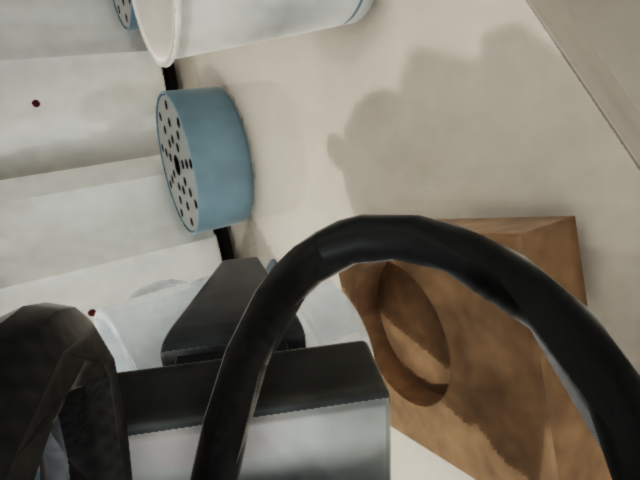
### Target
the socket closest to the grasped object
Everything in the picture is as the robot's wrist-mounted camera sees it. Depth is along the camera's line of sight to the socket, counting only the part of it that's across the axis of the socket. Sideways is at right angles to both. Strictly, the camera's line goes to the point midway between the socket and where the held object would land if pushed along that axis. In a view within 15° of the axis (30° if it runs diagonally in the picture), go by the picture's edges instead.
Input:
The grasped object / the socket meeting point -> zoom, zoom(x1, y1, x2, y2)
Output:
zoom(240, 100, 620, 480)
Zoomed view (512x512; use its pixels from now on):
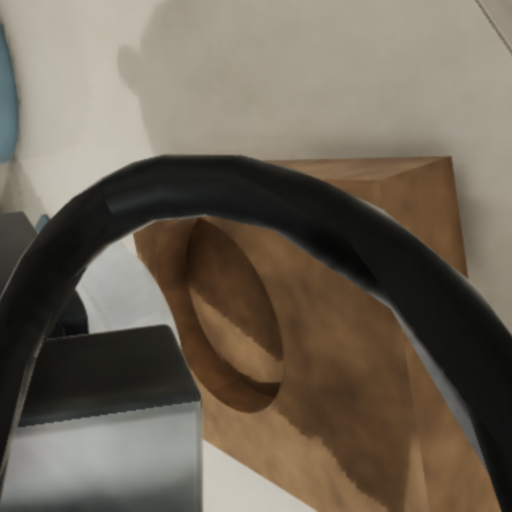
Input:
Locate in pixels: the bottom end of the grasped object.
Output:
[121, 321]
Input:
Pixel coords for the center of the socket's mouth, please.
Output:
[212, 314]
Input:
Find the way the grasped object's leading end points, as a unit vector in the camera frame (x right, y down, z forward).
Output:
[0.80, -0.26, 0.53]
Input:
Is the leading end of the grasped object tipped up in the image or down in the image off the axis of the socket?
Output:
up
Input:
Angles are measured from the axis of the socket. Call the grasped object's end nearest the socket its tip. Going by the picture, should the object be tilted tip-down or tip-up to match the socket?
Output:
tip-down
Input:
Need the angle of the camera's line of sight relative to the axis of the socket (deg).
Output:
59
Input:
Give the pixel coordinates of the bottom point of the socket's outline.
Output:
[252, 413]
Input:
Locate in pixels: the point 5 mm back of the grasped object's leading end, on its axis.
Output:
[106, 328]
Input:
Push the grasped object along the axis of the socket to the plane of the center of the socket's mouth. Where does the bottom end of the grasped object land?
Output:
[215, 286]
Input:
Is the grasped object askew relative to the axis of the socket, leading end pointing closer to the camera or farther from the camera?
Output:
farther
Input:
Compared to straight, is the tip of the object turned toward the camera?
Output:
No
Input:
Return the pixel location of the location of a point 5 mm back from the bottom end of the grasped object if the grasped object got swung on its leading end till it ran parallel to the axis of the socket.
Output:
[105, 327]
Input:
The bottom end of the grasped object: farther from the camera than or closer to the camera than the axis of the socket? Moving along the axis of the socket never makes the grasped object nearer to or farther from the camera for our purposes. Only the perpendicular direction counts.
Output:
closer
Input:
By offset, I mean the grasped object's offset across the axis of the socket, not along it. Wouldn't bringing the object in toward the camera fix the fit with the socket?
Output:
No
